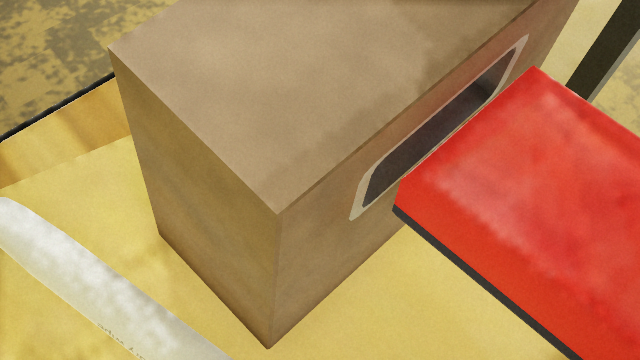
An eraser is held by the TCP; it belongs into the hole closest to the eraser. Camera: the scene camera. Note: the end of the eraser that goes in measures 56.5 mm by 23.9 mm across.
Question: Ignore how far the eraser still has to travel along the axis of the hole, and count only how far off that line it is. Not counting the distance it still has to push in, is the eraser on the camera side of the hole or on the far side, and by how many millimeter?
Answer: On the far side, 3 mm.
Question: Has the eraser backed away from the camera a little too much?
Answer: Yes
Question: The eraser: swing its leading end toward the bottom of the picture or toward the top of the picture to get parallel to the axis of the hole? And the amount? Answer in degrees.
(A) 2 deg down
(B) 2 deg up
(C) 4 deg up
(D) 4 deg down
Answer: C
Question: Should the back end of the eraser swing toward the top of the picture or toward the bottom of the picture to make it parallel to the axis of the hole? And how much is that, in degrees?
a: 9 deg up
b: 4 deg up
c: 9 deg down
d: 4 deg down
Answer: d
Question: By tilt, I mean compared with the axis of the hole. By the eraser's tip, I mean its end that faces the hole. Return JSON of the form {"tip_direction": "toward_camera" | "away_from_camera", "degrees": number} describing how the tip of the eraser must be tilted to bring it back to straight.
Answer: {"tip_direction": "toward_camera", "degrees": 3}
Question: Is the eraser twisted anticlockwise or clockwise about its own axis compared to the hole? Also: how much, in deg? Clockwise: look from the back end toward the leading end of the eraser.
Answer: 3 deg clockwise
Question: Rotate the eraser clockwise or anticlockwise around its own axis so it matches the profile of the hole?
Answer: anticlockwise
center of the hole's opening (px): (439, 127)
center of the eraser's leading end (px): (461, 136)
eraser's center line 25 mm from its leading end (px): (534, 190)
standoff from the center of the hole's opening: 6 mm
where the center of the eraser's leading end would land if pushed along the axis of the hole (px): (446, 123)
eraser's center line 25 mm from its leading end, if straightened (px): (530, 195)
